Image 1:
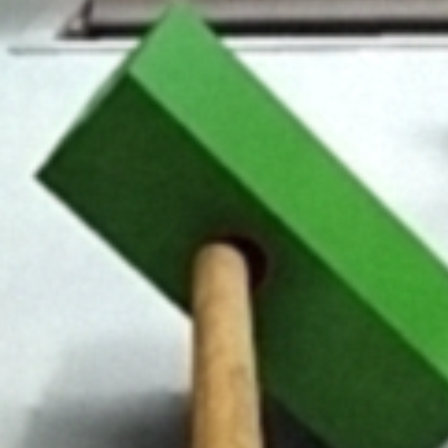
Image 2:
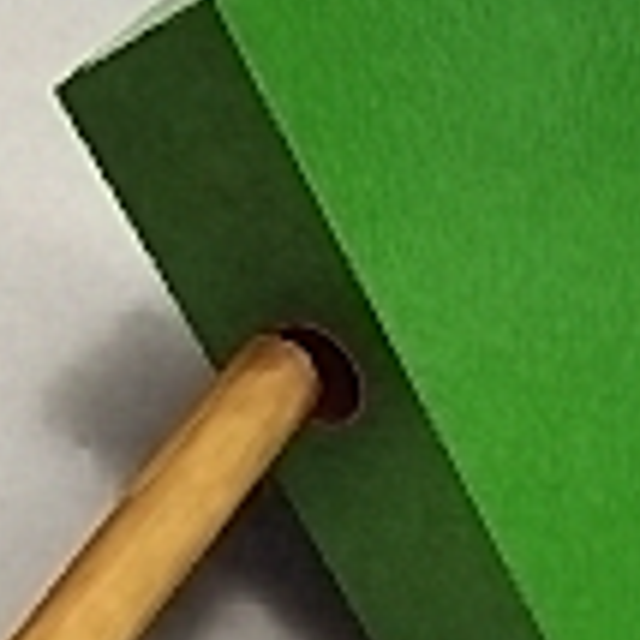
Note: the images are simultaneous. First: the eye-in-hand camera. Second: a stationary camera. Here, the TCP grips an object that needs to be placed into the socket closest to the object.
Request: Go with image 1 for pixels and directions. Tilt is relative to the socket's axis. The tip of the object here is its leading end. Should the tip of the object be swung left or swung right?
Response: It should be swung right.
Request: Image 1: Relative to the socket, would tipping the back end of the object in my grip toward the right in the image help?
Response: No
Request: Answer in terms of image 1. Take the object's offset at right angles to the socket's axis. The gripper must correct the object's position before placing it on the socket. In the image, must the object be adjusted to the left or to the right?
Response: To the right
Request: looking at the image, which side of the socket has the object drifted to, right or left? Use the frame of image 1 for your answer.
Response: left
